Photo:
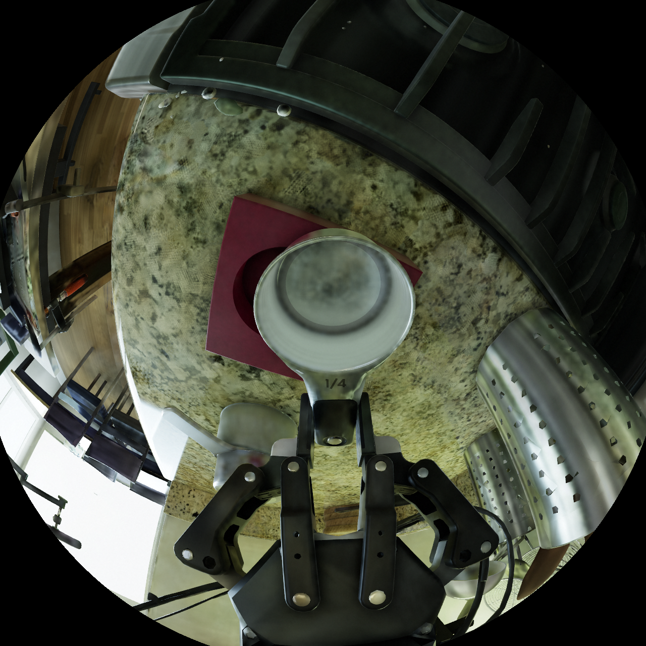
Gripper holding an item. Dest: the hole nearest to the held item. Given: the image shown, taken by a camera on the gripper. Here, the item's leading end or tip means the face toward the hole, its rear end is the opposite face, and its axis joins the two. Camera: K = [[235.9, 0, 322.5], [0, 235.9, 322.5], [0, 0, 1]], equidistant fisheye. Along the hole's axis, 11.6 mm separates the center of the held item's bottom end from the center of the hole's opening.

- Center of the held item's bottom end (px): (333, 286)
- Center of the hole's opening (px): (284, 299)
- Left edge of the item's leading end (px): (274, 279)
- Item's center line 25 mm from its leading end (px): (335, 317)
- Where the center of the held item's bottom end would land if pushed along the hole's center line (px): (332, 276)
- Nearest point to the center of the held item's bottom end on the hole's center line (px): (281, 311)
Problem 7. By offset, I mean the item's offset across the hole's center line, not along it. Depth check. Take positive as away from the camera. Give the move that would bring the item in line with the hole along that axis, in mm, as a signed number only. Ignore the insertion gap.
+16.3
